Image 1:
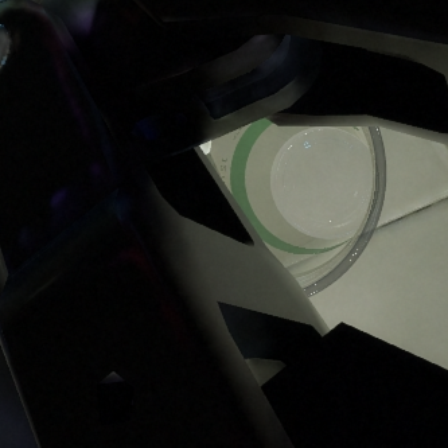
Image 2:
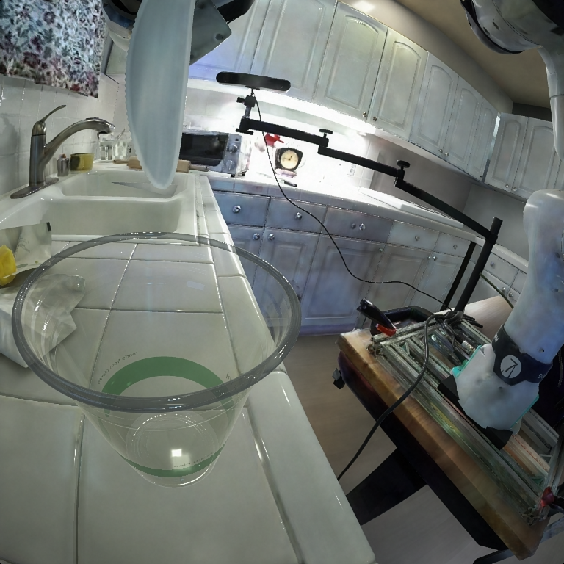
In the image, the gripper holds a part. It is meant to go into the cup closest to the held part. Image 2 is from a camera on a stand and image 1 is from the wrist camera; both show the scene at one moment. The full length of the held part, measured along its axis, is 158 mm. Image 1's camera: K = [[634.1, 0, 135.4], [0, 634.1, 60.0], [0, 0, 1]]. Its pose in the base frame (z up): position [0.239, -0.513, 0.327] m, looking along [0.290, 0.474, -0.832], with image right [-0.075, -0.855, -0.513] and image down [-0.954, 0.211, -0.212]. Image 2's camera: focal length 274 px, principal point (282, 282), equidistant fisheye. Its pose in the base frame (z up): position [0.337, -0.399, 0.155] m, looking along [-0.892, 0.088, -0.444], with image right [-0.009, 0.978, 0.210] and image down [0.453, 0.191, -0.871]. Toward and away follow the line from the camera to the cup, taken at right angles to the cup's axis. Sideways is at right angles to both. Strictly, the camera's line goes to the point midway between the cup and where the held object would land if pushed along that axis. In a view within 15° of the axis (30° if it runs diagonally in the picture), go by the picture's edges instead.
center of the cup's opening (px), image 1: (244, 165)
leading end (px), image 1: (204, 154)
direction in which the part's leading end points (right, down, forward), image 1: [0.44, 0.33, 0.84]
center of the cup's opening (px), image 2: (155, 280)
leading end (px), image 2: (162, 189)
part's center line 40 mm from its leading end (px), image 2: (169, 42)
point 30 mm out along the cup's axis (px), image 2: (159, 185)
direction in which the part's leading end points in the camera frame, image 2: [-0.12, 0.83, 0.54]
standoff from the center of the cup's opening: 0.0292 m
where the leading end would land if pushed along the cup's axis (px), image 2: (158, 283)
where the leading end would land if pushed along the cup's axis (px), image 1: (239, 161)
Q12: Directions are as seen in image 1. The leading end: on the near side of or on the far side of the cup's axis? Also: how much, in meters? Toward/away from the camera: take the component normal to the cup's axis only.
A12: far side, 0.0022 m
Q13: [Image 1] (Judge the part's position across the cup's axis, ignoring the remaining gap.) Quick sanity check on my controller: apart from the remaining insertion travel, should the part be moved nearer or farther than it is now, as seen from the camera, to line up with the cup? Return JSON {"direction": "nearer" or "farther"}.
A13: {"direction": "nearer"}
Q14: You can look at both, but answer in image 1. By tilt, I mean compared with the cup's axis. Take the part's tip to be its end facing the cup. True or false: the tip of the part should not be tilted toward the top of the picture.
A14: False
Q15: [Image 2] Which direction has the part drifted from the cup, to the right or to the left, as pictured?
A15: It has drifted to the right.
